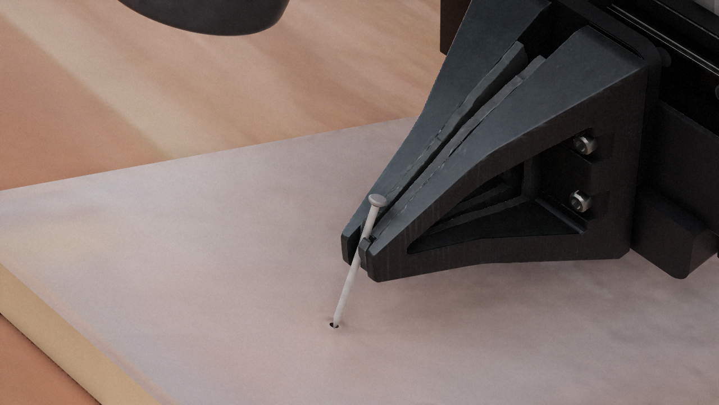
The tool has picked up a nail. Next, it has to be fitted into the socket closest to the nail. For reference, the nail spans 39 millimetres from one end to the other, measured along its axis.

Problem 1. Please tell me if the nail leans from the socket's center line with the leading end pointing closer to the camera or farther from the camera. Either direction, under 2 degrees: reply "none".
none
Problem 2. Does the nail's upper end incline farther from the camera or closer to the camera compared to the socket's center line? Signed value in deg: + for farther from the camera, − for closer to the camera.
-1
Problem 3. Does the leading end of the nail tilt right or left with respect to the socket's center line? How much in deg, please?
0 degrees
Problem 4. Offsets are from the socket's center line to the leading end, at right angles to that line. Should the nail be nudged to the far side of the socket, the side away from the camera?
Yes
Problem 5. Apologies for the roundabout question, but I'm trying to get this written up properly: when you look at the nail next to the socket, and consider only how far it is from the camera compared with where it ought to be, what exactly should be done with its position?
Move it farther from the camera
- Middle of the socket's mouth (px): [334, 325]
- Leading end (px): [334, 328]
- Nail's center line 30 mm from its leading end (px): [368, 227]
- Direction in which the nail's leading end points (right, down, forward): [-0.29, 0.85, 0.45]
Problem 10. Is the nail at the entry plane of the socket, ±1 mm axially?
Yes
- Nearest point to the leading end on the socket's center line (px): [334, 323]
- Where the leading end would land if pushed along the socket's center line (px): [333, 329]
